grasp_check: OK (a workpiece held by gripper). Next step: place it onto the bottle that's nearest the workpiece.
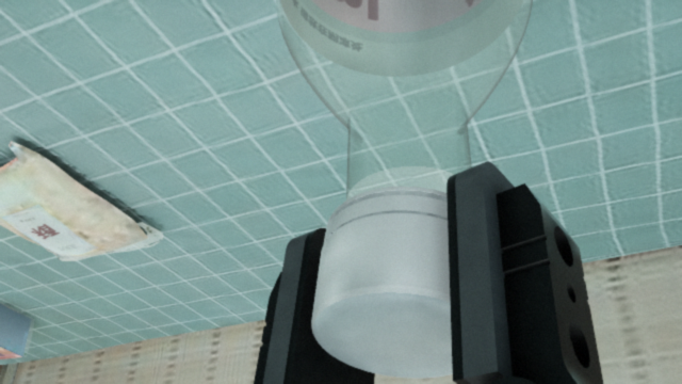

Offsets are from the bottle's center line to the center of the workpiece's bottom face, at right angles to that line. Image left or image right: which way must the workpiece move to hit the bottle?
Image right
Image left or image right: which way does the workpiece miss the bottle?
Image left
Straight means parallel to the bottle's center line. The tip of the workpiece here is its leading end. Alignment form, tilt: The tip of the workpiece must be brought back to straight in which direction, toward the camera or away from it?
The tip must be brought back 6° toward the camera.
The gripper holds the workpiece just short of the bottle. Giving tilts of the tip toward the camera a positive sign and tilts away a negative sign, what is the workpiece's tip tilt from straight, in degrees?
-6°
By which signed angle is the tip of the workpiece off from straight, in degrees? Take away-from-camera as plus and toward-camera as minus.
+6°
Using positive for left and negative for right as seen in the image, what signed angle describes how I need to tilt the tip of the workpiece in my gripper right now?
4°
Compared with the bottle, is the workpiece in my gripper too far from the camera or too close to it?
It's too close to the camera.
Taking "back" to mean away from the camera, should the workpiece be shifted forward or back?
back
